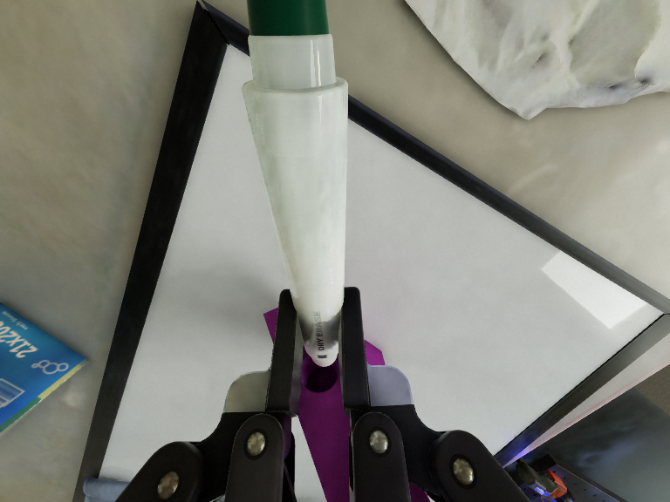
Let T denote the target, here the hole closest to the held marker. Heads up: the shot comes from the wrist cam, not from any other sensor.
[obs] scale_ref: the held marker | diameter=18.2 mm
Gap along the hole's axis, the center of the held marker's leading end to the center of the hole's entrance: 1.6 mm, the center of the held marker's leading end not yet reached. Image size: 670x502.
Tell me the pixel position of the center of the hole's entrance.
(319, 370)
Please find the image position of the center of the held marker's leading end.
(324, 353)
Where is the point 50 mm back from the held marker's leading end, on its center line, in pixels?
(318, 296)
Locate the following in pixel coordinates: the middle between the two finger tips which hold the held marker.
(320, 300)
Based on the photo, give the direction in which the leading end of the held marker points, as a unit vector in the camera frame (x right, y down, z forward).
[0.01, 0.71, 0.70]
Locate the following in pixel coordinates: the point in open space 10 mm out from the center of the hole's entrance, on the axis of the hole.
(317, 363)
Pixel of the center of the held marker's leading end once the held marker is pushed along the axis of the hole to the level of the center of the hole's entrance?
(324, 354)
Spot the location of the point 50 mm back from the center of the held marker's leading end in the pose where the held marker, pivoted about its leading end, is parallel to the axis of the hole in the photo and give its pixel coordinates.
(314, 301)
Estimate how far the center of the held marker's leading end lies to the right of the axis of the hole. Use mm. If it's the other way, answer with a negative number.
+4
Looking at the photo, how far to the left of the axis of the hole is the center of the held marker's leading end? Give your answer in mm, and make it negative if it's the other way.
-4
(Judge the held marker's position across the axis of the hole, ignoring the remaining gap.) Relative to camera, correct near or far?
Near
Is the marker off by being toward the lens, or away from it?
Away from the lens, 6 mm.
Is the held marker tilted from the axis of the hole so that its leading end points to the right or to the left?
left
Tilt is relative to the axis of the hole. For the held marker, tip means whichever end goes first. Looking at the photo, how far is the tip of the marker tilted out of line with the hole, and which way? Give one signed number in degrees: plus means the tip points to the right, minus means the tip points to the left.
-1.9°
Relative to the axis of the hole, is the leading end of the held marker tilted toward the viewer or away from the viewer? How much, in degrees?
toward, 1.7°
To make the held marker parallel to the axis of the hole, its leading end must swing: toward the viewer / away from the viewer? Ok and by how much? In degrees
away, 1.7°
